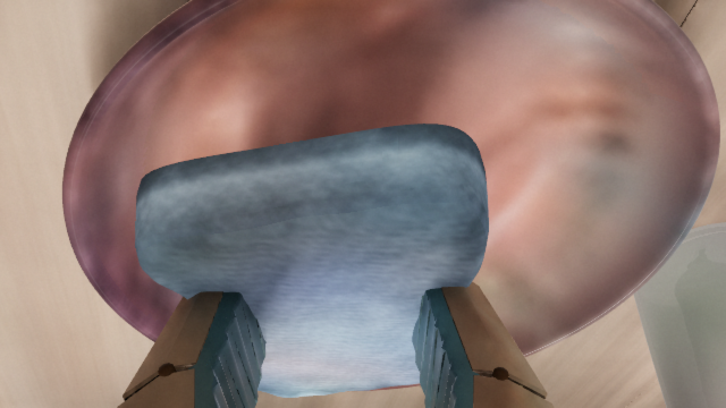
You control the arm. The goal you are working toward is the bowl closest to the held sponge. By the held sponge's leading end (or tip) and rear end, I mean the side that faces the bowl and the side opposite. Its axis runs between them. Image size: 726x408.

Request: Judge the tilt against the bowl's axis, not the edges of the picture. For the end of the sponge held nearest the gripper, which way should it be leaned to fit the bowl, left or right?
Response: right
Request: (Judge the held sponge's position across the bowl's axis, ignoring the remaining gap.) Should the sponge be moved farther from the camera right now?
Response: Yes
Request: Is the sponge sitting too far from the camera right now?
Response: No
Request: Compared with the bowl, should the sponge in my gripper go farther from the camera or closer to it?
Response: It should go farther from the camera.
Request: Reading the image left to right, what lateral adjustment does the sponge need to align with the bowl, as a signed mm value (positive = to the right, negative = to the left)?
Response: +20 mm
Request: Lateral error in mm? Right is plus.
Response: -20 mm
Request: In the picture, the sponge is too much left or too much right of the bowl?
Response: Too much left
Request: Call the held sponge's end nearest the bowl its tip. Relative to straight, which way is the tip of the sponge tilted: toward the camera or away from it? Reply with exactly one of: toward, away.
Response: toward
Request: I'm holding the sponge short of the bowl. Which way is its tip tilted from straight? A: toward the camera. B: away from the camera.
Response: A
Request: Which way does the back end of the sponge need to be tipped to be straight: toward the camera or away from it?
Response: The back end needs to be tipped toward the camera.
